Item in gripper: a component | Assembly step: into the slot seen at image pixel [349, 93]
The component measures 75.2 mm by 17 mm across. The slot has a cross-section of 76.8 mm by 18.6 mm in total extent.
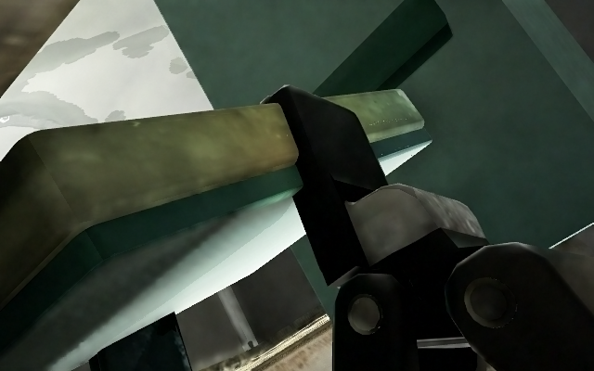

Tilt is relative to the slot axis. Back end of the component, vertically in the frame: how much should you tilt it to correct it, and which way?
4°, up

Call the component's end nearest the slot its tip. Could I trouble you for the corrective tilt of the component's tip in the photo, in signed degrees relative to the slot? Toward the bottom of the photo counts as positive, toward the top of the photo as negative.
+4°

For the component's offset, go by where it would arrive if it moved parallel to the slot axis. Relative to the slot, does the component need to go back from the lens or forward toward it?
Back from the lens, 1.7 mm.

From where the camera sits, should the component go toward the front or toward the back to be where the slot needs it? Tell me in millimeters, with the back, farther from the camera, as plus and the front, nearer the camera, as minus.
+1.7 mm

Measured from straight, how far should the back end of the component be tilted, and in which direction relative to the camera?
10°, away from the camera

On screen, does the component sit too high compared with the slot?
No

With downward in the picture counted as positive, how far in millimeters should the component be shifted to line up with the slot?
-27.9 mm

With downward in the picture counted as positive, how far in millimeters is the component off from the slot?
+27.9 mm
